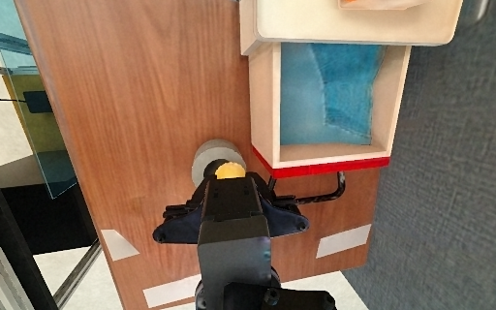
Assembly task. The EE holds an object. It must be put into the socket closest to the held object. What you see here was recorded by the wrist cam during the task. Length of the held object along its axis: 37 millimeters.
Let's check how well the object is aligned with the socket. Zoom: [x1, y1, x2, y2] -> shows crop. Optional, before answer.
[180, 120, 280, 220]
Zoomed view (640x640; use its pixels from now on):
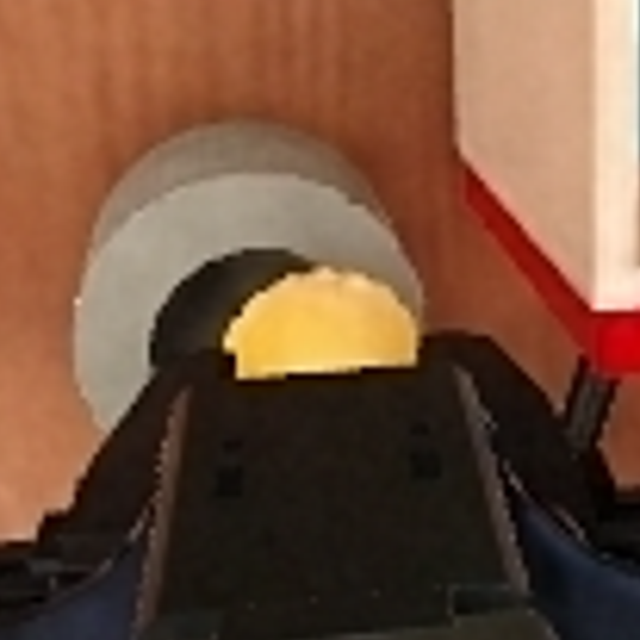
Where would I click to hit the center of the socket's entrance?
(254, 343)
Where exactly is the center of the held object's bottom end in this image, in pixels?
(321, 352)
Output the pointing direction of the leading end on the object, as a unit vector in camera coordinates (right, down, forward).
[-0.12, -0.37, 0.92]
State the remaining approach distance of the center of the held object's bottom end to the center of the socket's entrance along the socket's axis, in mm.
Can't tell exactly at this size: about 0 to 11 mm. A closer look would help.
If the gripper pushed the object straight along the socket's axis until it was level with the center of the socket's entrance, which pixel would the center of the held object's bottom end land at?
(319, 346)
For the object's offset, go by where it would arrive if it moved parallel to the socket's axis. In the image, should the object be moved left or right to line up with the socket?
Left
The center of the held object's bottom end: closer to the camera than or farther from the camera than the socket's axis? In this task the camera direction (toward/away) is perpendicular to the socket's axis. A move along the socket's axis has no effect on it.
Farther
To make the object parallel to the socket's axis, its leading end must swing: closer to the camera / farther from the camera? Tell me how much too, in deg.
Farther, 3.6°
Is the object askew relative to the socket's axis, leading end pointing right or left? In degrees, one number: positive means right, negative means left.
4.0
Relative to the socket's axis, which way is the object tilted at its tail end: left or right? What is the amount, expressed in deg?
Left, 4.0°
